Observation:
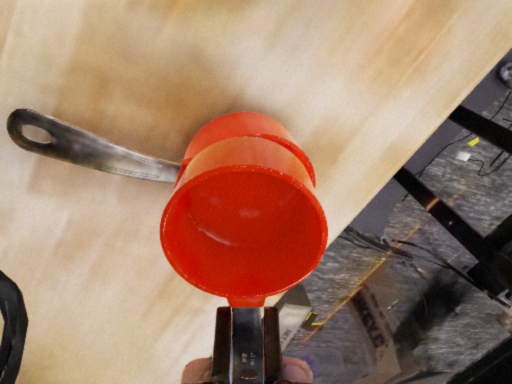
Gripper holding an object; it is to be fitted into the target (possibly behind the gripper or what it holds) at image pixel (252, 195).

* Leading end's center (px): [246, 197]
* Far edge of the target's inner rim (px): [266, 239]
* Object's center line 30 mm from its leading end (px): [244, 237]
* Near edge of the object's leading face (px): [227, 137]
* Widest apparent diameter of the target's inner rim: 127 px
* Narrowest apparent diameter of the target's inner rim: 102 px
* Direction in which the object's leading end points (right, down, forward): [-0.01, -0.49, 0.87]
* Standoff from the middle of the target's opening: 23.5 mm
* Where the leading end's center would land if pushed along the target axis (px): [237, 171]

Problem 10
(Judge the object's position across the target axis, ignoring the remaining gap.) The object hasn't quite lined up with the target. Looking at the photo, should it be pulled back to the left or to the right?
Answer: It should be pulled back to the right.

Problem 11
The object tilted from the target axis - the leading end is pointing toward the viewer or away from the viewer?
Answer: Away

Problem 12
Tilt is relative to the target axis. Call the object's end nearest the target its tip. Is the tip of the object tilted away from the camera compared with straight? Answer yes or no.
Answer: yes

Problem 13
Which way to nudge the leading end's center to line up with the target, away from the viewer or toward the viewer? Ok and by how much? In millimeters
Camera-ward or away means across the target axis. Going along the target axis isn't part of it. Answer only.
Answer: Away, 17.9 mm

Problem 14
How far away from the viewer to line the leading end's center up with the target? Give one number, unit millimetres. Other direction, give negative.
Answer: 17.9

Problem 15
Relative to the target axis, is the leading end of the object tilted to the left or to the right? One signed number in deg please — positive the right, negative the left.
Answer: 10
